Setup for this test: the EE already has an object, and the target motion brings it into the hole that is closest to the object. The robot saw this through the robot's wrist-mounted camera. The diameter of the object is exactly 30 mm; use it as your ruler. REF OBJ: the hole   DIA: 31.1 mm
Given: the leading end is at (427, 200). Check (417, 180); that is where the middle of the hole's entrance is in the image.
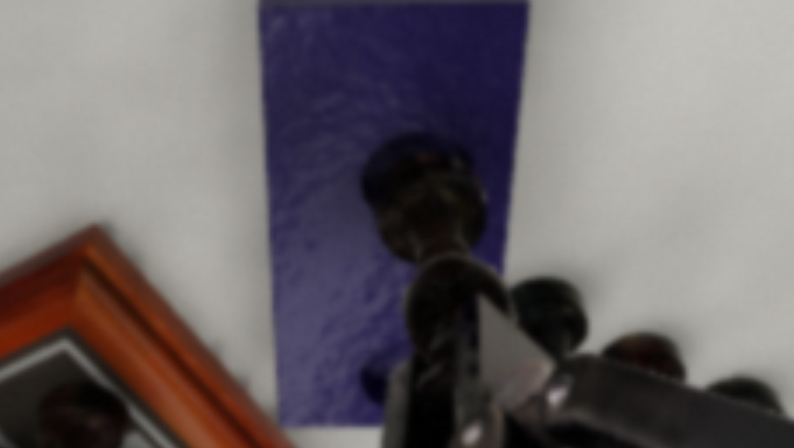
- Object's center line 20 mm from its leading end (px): (438, 243)
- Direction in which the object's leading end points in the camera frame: [-0.03, -0.37, 0.93]
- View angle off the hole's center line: 36 degrees
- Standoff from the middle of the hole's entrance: 8.1 mm
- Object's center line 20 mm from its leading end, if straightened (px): (436, 249)
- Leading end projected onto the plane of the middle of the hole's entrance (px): (424, 182)

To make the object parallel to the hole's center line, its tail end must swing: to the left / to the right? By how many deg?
2 degrees left

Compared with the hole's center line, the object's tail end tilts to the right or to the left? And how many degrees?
2 degrees right

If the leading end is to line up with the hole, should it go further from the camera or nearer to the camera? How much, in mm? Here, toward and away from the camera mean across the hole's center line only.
1.0 mm nearer

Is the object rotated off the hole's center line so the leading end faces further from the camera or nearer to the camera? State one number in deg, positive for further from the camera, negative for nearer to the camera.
5

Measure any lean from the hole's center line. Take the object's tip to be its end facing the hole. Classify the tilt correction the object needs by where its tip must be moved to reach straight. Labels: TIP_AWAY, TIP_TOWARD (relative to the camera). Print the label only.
TIP_TOWARD
